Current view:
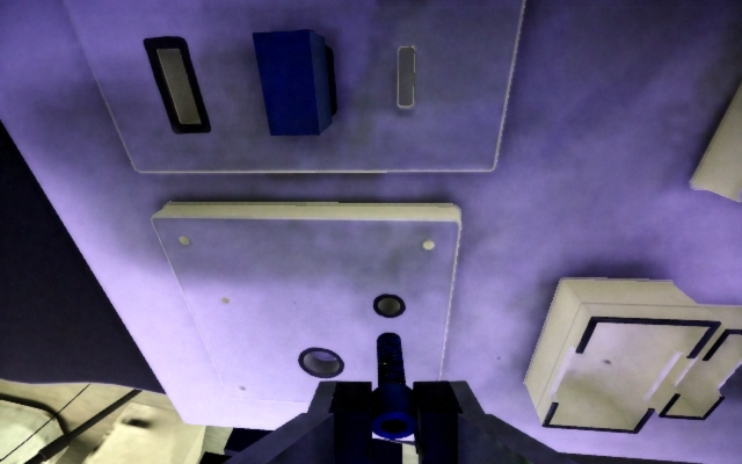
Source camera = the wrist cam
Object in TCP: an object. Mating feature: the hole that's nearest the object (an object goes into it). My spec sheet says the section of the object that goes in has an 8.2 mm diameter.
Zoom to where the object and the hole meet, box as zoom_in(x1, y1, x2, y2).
zoom_in(280, 240, 500, 460)
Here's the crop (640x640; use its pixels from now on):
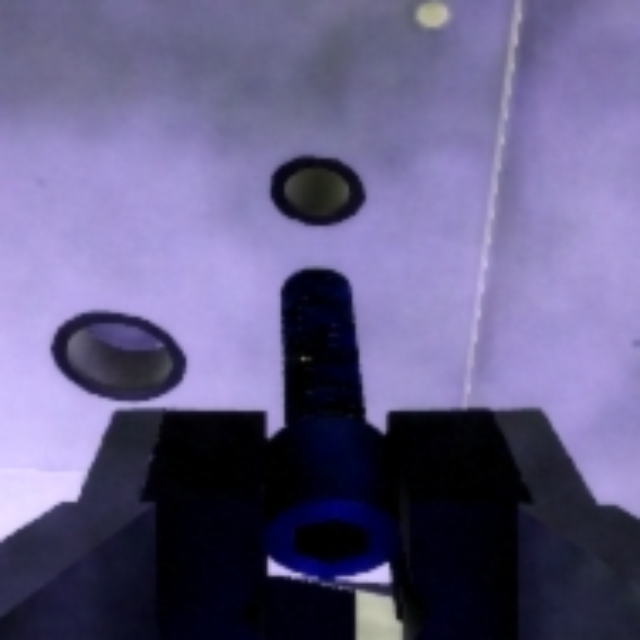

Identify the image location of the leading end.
(315, 288)

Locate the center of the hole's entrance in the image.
(316, 192)

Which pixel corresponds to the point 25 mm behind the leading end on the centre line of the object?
(328, 506)

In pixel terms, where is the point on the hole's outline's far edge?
(315, 215)

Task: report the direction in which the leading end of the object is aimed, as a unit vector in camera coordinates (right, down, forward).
[0.00, -0.49, 0.87]

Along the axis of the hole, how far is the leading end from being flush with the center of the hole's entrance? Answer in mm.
18 mm

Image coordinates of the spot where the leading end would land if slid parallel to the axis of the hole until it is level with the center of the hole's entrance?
(320, 181)

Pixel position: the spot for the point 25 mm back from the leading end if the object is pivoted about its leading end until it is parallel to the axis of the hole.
(307, 506)

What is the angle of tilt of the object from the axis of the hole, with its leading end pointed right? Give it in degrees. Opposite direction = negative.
-5

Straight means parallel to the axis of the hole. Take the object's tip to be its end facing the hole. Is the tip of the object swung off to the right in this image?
No.

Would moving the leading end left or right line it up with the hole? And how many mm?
0 mm

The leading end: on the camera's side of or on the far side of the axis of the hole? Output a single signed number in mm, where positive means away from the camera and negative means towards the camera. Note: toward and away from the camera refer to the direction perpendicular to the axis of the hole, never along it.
-2

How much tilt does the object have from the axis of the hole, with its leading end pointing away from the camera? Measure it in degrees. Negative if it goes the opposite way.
0
